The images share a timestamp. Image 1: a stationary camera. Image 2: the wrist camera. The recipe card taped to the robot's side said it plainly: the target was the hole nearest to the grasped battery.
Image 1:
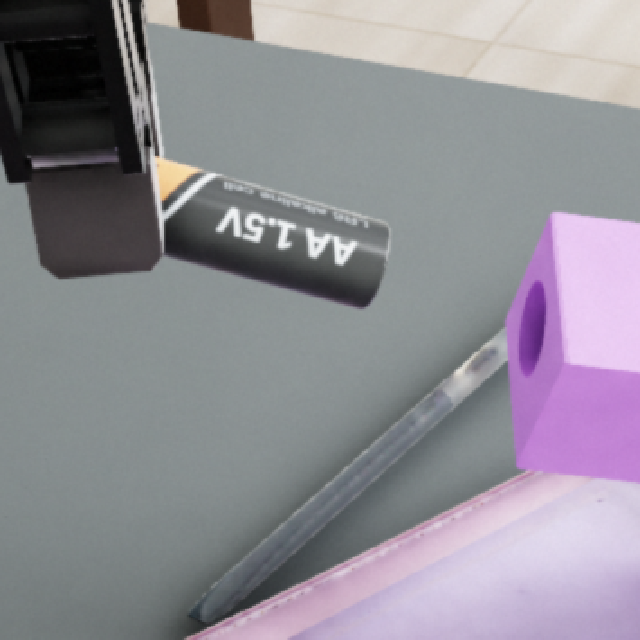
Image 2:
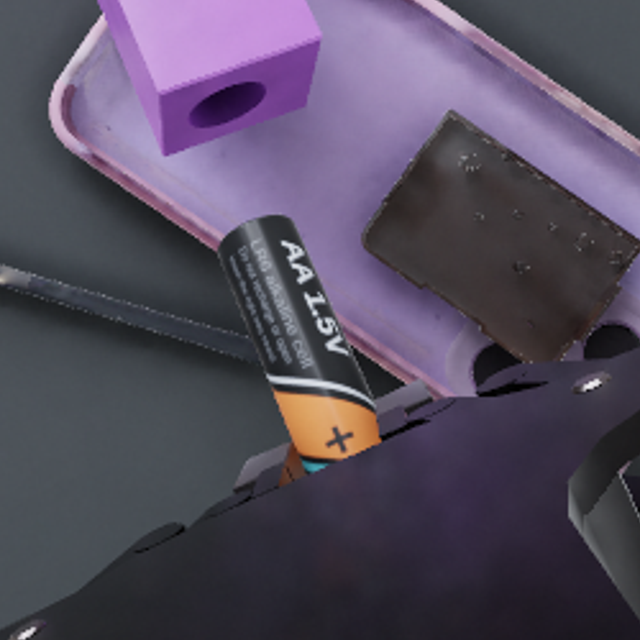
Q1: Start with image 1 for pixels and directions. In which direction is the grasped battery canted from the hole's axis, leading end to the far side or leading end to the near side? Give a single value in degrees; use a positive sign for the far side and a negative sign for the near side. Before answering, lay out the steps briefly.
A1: If it were straight, the grasped battery would be seen about 80° from end-on
It's seen about 74° from end-on
Its rear end leans 80 - 74 = 6° to the near side, so its leading end points to the far side
=> 6
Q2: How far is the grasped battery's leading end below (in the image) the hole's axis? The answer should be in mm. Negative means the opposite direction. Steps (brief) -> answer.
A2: Leading end at [376, 266], hole at [532, 328]
Gap along the axis ≈ 25.5 mm
Pushed straight in, it lands at [536, 287]
Its miss has a component of 41.8 px toward the top of the picture
Scale that way ≈ 6.4 px/mm
Offset = 41.8 / 6.4 = 6.5 mm
=> -6.5
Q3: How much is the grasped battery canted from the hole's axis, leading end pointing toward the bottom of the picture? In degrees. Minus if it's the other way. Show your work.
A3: Leading end at [376, 266]
30 mm back along its center line: [192, 215]
If it were straight, that would be at [184, 241]
The difference has a component of 26.9 px toward the top of the picture
At about 6.58 px/mm, that's 26.9 / 6.58 = 4.1 mm
Its rear end leans asin(4.1 / 30) = 8° that way, so its leading end points toward the bottom of the picture
=> 8
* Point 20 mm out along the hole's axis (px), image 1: [407, 313]
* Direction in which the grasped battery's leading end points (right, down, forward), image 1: [0.94, 0.26, 0.24]
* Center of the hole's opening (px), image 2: [227, 105]
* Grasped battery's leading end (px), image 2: [254, 235]
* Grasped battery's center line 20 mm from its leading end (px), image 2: [298, 338]
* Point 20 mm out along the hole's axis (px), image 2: [270, 202]
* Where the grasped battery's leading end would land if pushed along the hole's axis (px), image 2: [198, 107]
